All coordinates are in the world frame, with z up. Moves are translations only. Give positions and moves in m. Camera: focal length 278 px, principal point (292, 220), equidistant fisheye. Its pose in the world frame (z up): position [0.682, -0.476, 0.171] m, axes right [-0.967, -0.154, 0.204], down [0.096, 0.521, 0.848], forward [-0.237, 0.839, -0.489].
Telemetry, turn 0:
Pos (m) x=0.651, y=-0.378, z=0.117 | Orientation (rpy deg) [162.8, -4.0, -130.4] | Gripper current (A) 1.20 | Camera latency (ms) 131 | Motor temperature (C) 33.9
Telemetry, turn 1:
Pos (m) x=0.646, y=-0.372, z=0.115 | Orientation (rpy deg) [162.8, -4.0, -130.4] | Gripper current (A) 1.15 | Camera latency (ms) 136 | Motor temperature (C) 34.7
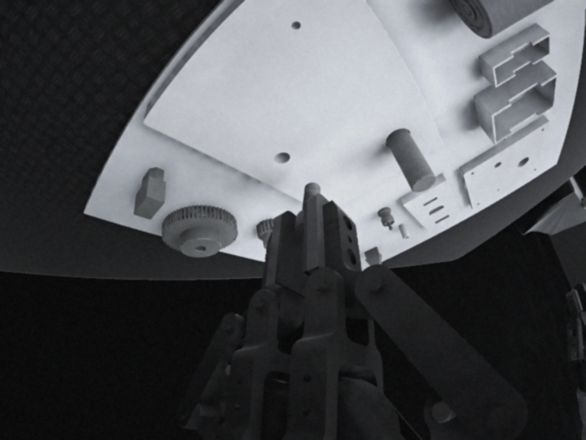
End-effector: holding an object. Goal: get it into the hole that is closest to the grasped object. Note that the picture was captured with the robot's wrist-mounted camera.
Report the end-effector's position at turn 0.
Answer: x=0.651, y=-0.378, z=0.117
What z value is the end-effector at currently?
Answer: 0.115 m
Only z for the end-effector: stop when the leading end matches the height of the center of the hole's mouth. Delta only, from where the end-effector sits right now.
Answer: x=0.000, y=0.000, z=-0.025
